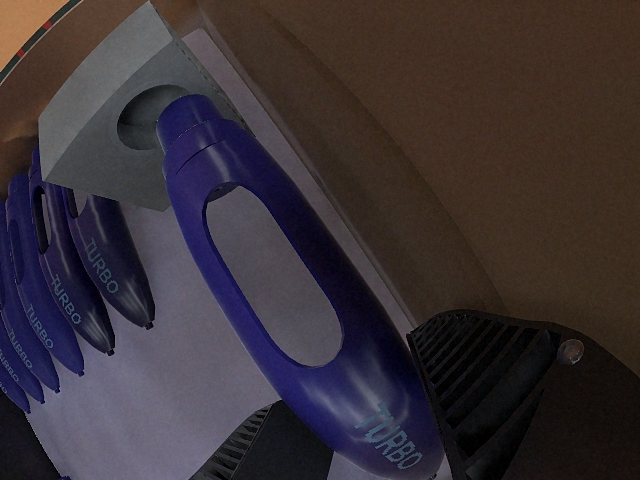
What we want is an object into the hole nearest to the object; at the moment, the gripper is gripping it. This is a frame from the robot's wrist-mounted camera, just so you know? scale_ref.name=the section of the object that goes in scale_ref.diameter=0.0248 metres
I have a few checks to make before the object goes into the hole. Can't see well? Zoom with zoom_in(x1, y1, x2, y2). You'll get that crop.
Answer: zoom_in(10, 20, 370, 380)
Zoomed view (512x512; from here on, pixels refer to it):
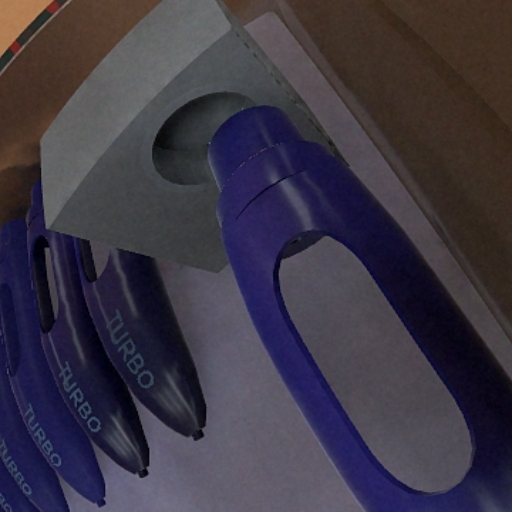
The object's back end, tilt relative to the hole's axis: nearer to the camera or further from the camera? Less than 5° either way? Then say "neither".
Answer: neither
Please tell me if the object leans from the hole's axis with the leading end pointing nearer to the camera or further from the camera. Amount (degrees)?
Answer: 1° further
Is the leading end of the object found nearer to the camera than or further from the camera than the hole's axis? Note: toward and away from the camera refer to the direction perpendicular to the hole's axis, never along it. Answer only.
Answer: Further
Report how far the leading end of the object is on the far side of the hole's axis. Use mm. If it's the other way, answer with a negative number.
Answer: 5
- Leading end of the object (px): (249, 140)
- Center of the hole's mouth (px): (208, 141)
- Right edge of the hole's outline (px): (262, 112)
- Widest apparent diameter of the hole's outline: 121 px
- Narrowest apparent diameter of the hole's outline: 81 px
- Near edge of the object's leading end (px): (237, 110)
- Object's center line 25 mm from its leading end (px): (287, 207)
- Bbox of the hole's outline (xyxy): [152, 91, 263, 185]
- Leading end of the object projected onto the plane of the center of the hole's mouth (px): (246, 134)
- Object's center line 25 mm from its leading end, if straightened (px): (287, 208)
